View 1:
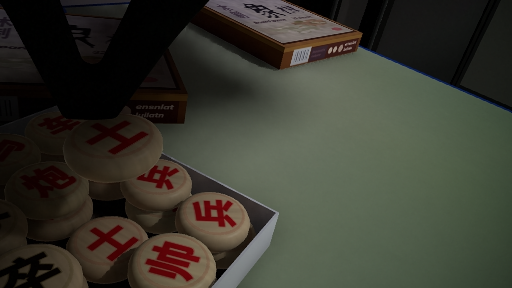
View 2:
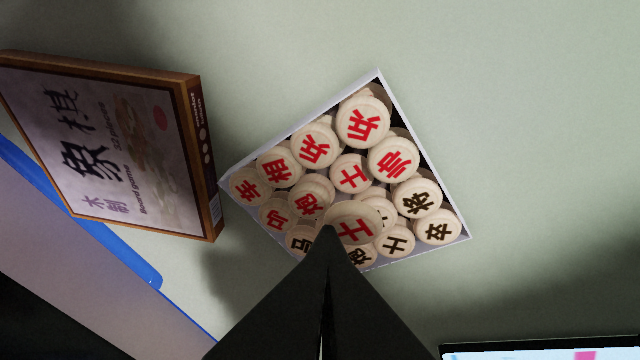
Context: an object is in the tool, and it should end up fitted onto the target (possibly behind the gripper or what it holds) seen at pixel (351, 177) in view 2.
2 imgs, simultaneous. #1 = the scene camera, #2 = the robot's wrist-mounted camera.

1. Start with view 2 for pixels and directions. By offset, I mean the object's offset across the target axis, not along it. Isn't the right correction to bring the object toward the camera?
No
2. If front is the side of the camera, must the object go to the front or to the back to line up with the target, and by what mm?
To the back, 0.9 mm.
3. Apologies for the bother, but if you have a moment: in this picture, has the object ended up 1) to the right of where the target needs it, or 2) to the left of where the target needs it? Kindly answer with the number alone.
1
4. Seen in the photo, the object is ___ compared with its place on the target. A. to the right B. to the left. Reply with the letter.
A
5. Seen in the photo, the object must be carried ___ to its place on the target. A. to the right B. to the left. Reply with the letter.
B
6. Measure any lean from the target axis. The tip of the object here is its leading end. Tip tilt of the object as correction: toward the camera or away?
As correction, the tip should be tilted 8° away from the camera.
